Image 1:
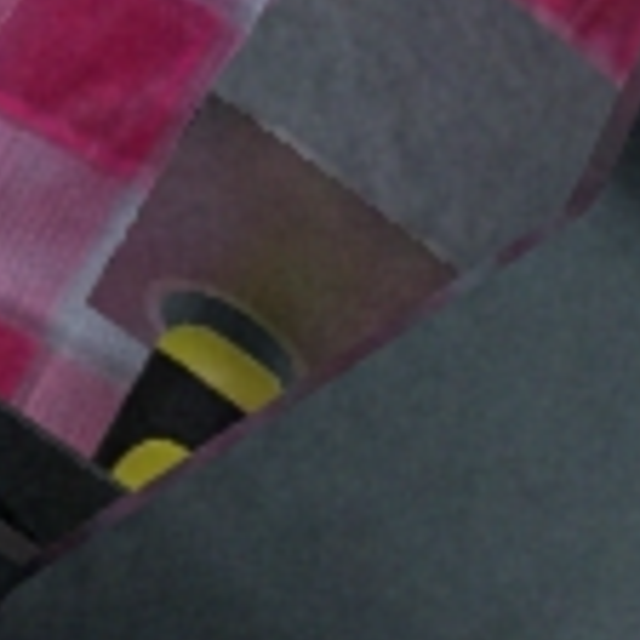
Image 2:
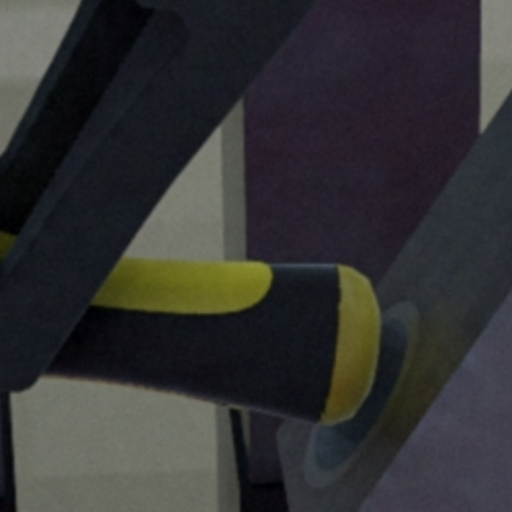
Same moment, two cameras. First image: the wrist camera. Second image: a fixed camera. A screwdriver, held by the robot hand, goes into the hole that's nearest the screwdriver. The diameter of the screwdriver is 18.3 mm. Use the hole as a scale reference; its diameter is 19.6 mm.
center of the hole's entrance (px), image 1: [226, 343]
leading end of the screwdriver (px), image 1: [242, 353]
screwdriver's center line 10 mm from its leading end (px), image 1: [193, 420]
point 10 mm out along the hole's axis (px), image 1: [184, 405]
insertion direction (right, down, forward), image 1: [0.55, -0.80, 0.23]
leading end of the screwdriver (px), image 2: [371, 349]
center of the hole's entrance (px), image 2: [361, 394]
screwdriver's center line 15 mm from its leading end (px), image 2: [241, 334]
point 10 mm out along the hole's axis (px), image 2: [287, 354]
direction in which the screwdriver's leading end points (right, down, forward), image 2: [0.98, 0.11, 0.15]
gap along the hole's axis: 2.6 mm
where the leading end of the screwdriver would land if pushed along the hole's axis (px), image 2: [390, 360]
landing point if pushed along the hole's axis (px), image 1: [253, 337]
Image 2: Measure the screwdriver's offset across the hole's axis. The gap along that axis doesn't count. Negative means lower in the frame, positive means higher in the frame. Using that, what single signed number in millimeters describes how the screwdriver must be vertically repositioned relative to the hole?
-5.0 mm
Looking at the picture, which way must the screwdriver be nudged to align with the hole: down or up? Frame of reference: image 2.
Down
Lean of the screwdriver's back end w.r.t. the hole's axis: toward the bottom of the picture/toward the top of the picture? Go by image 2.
down
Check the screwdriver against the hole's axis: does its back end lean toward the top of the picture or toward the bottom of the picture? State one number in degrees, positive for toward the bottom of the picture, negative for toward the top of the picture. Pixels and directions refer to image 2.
22
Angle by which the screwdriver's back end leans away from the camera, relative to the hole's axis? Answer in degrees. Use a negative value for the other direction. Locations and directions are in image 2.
8
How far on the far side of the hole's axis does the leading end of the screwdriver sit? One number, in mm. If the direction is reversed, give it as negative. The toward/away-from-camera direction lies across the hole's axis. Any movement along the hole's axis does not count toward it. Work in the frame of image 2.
-3.8
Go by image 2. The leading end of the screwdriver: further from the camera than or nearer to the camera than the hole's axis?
nearer
